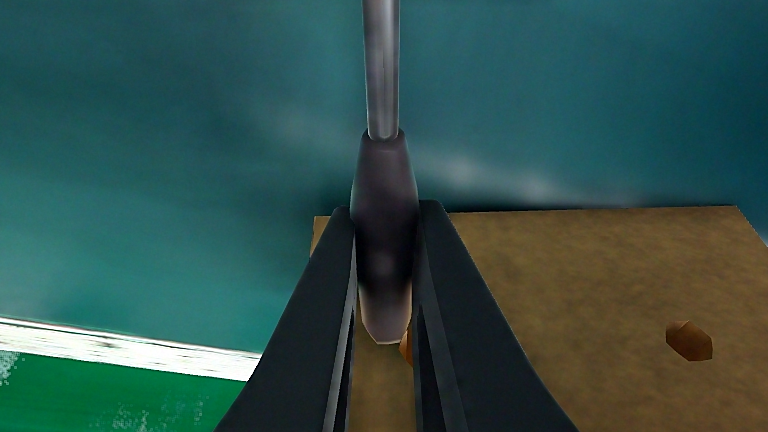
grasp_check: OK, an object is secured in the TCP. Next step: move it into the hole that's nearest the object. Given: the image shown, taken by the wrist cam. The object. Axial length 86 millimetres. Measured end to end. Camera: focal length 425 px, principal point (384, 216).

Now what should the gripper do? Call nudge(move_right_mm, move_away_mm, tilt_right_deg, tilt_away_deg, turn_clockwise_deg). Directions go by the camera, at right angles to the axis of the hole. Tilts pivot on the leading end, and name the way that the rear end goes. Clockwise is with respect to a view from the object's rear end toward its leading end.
nudge(8.0, 0.9, -1, 0, 0)
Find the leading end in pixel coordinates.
(386, 327)
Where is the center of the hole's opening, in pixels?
(421, 346)
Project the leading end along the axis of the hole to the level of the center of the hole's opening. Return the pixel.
(387, 348)
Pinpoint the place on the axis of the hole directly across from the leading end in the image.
(423, 325)
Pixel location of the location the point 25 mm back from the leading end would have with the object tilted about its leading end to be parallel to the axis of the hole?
(384, 261)
